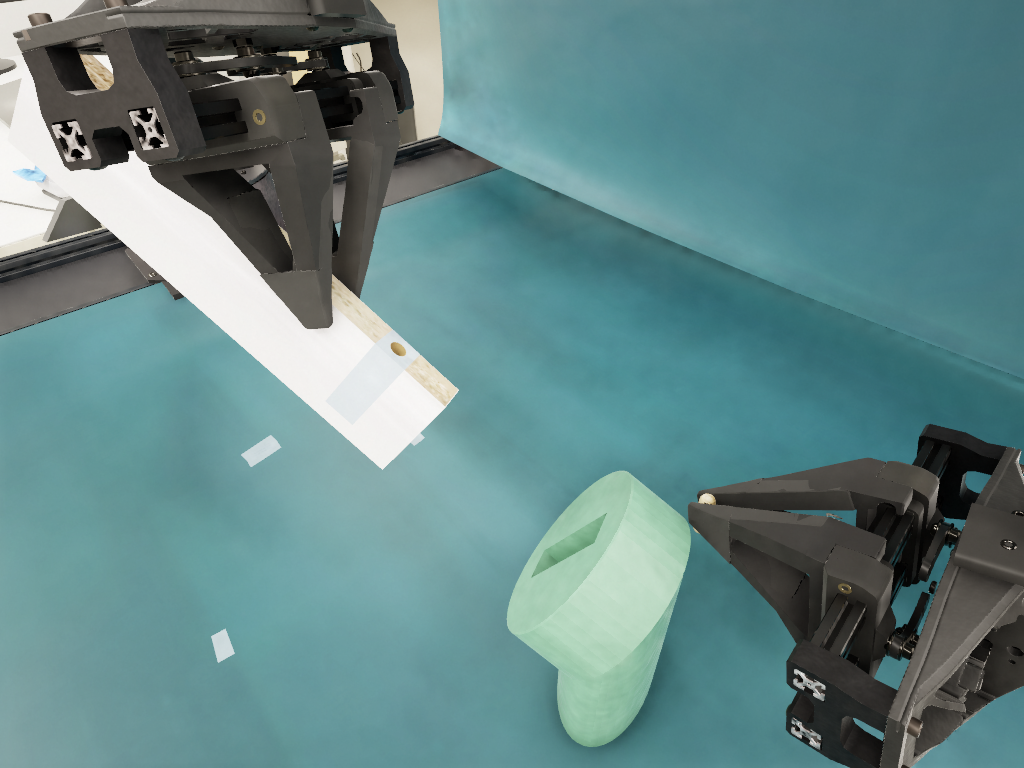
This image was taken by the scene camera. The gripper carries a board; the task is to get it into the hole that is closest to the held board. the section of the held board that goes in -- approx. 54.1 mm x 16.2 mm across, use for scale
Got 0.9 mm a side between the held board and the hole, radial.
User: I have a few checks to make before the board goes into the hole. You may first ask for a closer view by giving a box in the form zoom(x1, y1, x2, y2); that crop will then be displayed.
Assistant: zoom(10, 148, 630, 768)
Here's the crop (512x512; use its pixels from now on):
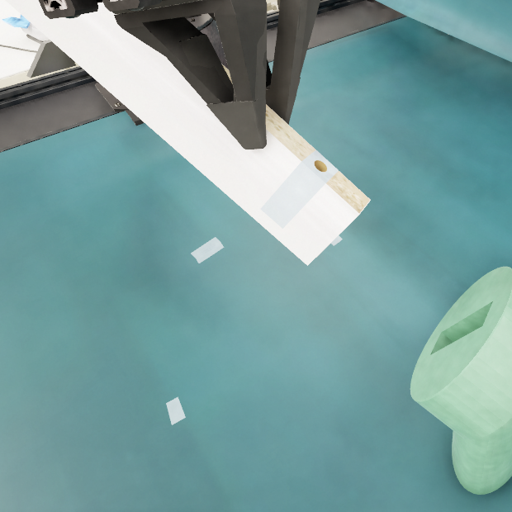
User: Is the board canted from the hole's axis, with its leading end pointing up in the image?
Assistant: No
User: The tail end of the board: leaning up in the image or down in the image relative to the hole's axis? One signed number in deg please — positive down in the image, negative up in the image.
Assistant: -3
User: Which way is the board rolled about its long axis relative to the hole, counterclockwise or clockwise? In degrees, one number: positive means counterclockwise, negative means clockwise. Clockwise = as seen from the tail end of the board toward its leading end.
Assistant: 14
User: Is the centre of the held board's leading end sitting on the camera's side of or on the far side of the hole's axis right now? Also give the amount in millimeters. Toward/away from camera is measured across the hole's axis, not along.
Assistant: 1.6 mm to the far side
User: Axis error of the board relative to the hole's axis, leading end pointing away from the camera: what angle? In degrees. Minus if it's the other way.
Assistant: 3
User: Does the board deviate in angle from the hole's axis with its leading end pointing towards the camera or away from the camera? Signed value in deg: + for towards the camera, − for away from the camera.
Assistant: -3
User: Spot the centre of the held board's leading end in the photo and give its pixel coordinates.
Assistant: (338, 233)
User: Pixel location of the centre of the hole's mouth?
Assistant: (460, 329)
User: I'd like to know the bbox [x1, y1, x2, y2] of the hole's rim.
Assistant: [429, 301, 493, 355]
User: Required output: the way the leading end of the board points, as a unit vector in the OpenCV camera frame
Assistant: [0.73, 0.68, 0.11]
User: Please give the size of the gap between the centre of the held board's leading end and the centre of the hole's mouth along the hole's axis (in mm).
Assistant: 89.6
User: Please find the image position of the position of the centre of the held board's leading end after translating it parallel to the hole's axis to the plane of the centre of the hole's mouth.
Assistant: (458, 329)
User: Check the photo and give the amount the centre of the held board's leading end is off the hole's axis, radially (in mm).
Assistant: 1.7
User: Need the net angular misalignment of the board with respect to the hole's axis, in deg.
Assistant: 5
